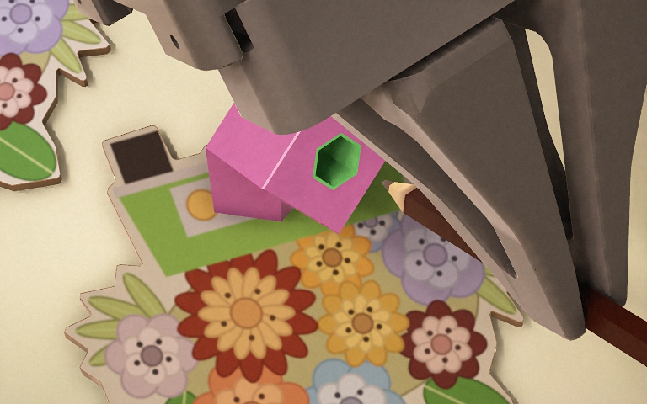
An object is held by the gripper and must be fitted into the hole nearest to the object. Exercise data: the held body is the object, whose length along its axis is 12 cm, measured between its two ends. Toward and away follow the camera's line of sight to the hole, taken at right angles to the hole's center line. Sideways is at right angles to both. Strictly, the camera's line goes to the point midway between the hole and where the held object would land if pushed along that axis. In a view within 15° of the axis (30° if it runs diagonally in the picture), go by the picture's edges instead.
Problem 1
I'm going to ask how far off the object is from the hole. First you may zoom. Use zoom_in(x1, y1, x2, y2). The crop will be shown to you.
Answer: zoom_in(240, 80, 460, 300)
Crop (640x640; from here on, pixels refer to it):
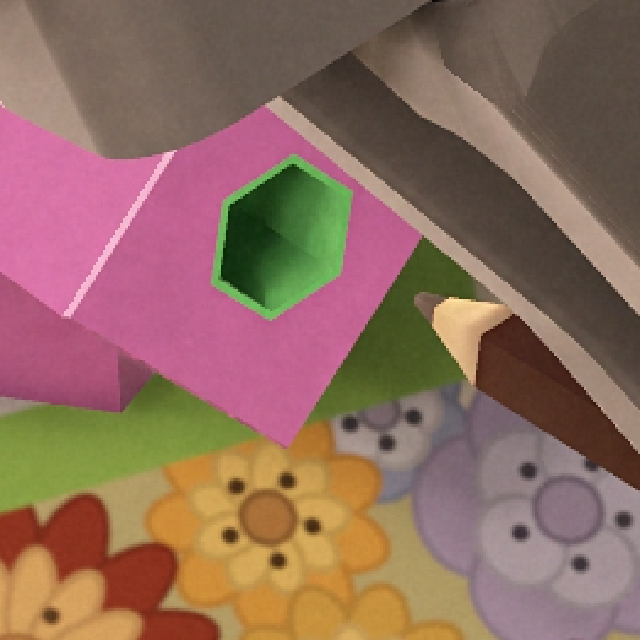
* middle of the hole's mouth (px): [282, 237]
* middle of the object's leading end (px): [417, 297]
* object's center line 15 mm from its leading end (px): [520, 361]
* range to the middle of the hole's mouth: 43.9 cm
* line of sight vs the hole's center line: 34.6°
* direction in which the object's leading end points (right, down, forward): [-0.46, -0.31, 0.83]
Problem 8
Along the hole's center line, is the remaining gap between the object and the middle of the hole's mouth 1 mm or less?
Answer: no
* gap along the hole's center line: 25.2 mm
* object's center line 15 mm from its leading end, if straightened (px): [522, 365]
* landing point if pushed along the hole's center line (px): [255, 191]
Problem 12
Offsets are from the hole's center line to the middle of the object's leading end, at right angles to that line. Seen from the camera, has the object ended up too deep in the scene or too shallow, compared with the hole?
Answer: Too shallow
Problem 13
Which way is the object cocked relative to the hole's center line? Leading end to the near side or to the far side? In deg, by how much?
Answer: far side, 1.4°
